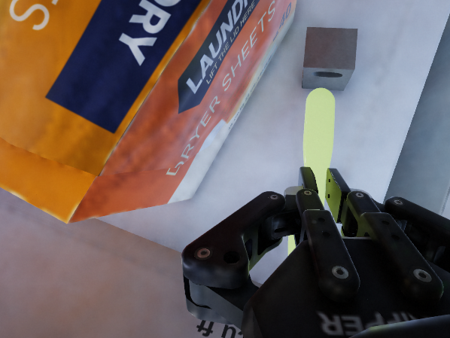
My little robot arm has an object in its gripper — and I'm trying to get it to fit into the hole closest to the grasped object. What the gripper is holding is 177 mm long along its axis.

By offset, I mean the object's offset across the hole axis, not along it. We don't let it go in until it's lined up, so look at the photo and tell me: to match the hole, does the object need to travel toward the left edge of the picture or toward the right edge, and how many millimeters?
Toward the right edge, 3.2 mm
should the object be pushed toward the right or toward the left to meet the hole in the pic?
toward the right
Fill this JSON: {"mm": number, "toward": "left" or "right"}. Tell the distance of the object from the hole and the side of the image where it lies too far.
{"mm": 3.2, "toward": "left"}
